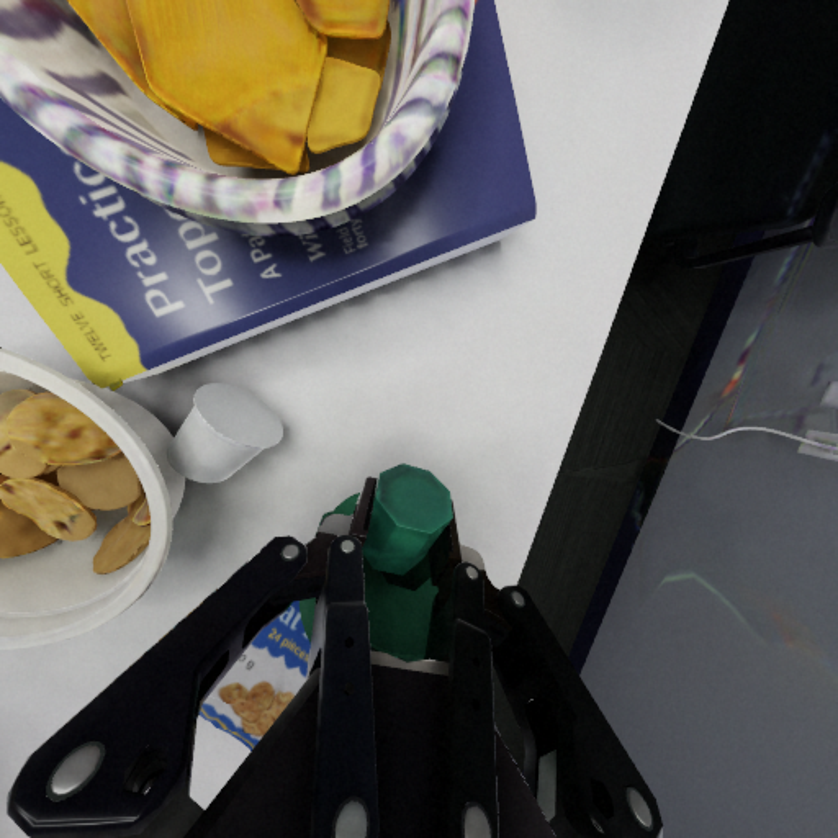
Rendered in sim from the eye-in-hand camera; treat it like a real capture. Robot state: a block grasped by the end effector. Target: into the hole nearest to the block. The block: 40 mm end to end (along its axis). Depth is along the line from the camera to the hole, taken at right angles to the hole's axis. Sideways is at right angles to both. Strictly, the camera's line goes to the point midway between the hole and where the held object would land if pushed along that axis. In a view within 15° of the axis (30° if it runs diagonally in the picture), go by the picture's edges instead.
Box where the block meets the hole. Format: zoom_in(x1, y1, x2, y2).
zoom_in(300, 460, 480, 640)
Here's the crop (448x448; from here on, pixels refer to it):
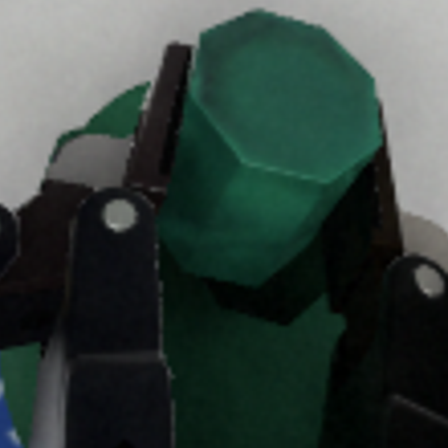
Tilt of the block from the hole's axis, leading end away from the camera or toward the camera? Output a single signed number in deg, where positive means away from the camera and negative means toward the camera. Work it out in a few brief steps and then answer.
Leading end at (229, 195)
30 mm back along its center line: (272, 113)
If it were straight, that would be at (291, 108)
The difference has a component of 14.4 px toward the camera
At about 3.34 px/mm, that's 14.4 / 3.34 = 4.3 mm
Its tail end leans asin(4.3 / 30) = 8° that way, so its leading end points away from the camera
Answer: 8
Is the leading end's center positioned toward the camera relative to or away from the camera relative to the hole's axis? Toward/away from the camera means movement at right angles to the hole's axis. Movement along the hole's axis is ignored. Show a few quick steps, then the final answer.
Leading end at (229, 195), hole at (256, 232)
Gap along the axis ≈ 10.4 mm
Pushed straight in, it lands at (210, 221)
Its miss has a component of 23.5 px toward the camera
Scale that way ≈ 3.59 px/mm
Offset = 23.5 / 3.59 = 6.5 mm
Answer: toward
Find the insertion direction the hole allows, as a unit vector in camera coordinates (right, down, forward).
[-0.47, 0.78, 0.42]
